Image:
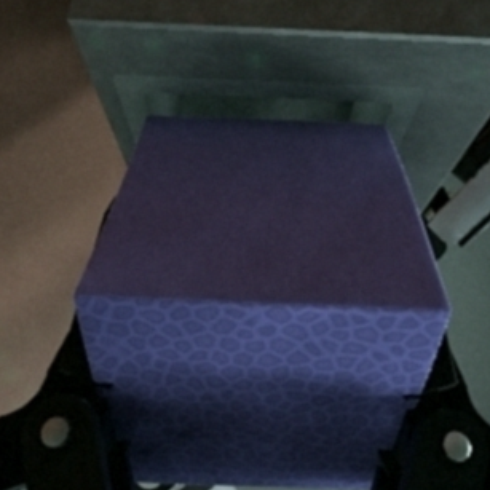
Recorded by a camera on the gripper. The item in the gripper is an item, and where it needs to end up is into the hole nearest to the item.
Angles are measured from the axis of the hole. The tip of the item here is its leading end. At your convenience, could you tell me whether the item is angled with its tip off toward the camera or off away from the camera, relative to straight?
Away
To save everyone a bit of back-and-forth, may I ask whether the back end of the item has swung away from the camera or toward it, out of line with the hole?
Toward
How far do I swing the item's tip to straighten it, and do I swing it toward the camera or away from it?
26°, toward the camera
